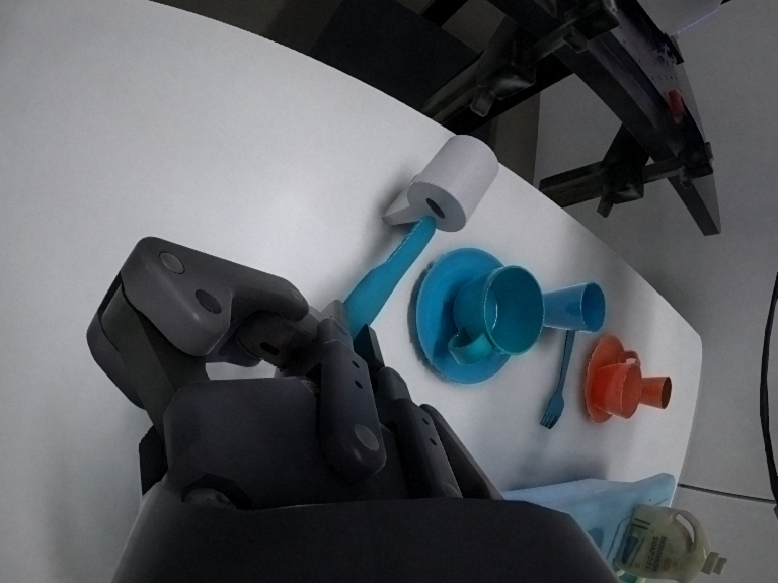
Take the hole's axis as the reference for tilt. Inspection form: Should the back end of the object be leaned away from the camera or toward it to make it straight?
The back end should be leaned 11° away from the camera.
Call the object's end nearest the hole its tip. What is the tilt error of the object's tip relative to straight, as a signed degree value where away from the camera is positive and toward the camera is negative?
+11°
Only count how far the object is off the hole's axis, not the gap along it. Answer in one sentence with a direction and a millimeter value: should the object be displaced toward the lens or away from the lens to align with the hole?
It should be displaced 6.5 mm toward the lens.
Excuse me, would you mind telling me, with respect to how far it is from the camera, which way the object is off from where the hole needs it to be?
Too far from the camera
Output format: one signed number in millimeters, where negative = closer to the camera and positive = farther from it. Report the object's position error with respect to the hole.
6.5
